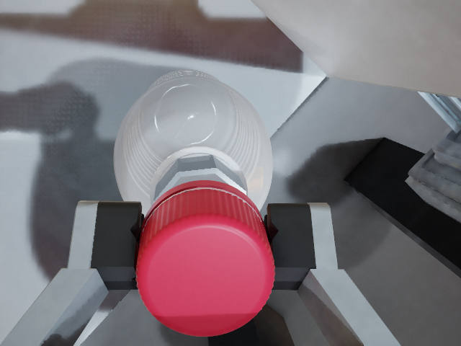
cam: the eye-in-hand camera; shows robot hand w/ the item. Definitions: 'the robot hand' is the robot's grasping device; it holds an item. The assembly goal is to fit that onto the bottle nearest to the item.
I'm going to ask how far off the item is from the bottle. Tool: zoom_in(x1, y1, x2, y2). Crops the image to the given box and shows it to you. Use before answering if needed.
zoom_in(90, 140, 280, 330)
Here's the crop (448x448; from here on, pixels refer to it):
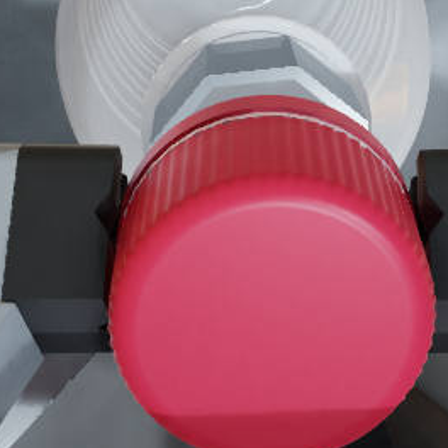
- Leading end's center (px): (267, 231)
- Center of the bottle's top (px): (263, 176)
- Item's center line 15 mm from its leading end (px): (272, 298)
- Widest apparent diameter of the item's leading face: 292 px
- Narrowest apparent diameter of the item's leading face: 264 px
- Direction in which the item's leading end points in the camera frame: [-0.08, -0.31, 0.95]
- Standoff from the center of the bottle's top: 6.1 mm
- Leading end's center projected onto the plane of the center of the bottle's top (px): (265, 212)
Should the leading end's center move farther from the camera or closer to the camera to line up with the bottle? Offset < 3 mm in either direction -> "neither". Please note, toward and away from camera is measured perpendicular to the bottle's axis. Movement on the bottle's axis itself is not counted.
Closer
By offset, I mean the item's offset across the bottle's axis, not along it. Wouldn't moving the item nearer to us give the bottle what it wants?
Yes
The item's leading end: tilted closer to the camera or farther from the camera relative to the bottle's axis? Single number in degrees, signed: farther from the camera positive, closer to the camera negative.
-5
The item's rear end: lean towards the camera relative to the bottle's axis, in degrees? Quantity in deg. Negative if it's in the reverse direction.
-5
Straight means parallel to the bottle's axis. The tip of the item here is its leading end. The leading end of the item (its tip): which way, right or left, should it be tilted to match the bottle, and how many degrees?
Left, 2°
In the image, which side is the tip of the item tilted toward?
Right
